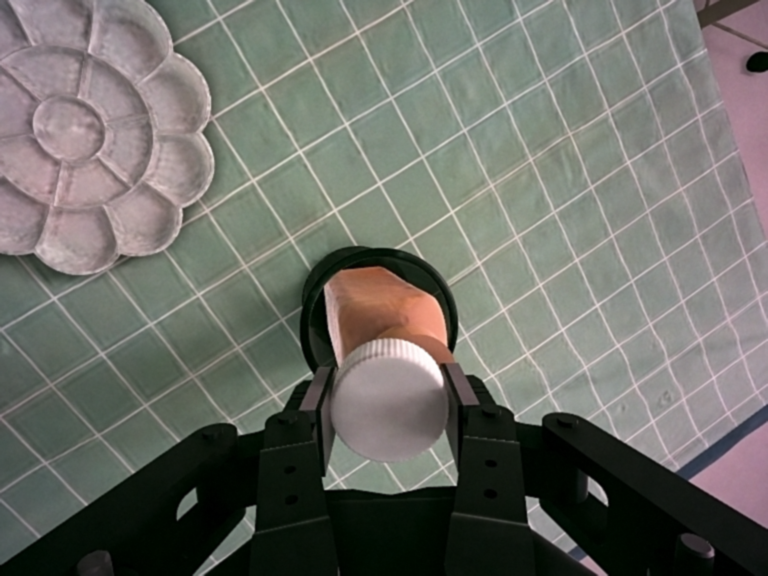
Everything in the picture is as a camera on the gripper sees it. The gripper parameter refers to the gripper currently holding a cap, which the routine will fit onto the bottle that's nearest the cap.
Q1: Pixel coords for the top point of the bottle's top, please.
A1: (415, 333)

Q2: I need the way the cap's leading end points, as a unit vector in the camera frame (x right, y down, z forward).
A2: [0.00, -0.20, 0.98]

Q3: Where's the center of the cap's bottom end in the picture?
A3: (388, 390)

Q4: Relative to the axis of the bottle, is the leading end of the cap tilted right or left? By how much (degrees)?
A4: Right, 12°

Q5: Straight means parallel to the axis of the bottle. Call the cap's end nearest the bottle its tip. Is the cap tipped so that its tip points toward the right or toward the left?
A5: Its tip points toward the right.

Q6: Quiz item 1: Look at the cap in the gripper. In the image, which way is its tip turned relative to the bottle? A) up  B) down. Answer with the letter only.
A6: A

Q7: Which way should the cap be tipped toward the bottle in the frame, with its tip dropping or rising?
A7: dropping

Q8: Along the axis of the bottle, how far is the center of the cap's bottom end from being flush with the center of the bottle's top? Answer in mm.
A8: 6.0 mm

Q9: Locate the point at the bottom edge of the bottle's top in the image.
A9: (414, 418)

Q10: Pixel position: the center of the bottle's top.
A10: (414, 377)

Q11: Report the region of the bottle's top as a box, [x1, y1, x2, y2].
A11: [371, 334, 456, 418]

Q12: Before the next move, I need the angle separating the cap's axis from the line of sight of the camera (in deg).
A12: 26°

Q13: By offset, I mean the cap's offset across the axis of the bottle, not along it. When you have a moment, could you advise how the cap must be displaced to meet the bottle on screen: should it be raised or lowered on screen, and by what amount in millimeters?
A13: Raised, 1.8 mm

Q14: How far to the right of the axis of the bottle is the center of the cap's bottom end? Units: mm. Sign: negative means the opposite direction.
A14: -11.8

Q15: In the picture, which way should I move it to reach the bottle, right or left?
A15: right

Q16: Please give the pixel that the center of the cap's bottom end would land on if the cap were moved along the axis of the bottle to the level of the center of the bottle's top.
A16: (385, 383)

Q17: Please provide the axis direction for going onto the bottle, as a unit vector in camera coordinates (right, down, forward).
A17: [-0.20, -0.16, 0.97]

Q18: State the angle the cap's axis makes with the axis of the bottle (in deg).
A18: 12°
